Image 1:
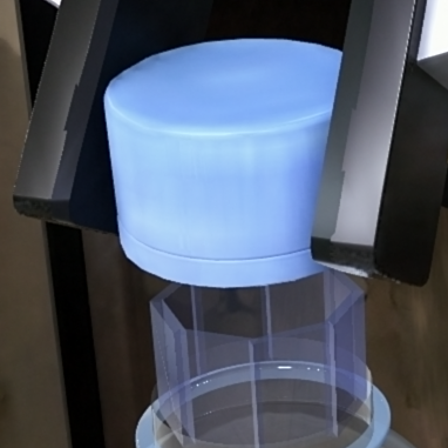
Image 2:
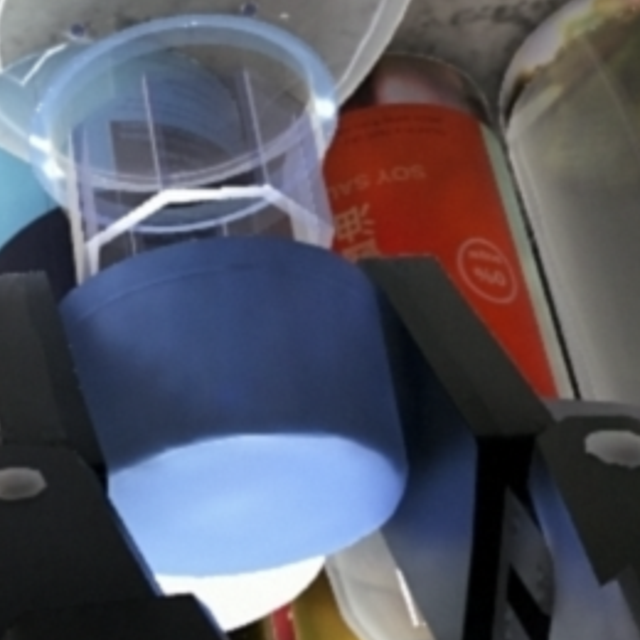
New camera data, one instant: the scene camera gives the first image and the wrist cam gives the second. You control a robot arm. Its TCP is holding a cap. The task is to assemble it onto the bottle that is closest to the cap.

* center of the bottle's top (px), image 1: x=258, y=296
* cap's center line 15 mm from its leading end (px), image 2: x=230, y=475
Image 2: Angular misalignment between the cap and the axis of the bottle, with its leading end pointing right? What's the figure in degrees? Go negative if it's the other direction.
0.5
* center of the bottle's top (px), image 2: x=204, y=268
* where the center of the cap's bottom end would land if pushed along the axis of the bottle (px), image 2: x=196, y=256
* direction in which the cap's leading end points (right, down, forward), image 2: [-0.05, -0.86, 0.51]
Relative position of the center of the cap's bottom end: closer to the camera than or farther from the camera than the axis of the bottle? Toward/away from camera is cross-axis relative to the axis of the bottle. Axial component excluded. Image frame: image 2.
closer
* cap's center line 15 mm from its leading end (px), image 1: x=243, y=108
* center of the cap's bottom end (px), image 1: x=254, y=225
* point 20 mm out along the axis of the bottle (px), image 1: x=249, y=137
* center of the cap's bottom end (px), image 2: x=207, y=328
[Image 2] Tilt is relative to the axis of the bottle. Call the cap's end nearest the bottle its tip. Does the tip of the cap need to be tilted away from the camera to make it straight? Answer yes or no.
yes
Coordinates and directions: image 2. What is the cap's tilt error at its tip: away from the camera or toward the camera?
The tip is off by 4.8° toward the camera.
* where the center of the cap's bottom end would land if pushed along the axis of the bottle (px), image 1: x=257, y=288
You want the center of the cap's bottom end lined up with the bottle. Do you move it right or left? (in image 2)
right
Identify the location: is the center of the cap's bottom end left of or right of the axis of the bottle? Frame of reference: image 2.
left
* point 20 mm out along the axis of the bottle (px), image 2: x=234, y=447
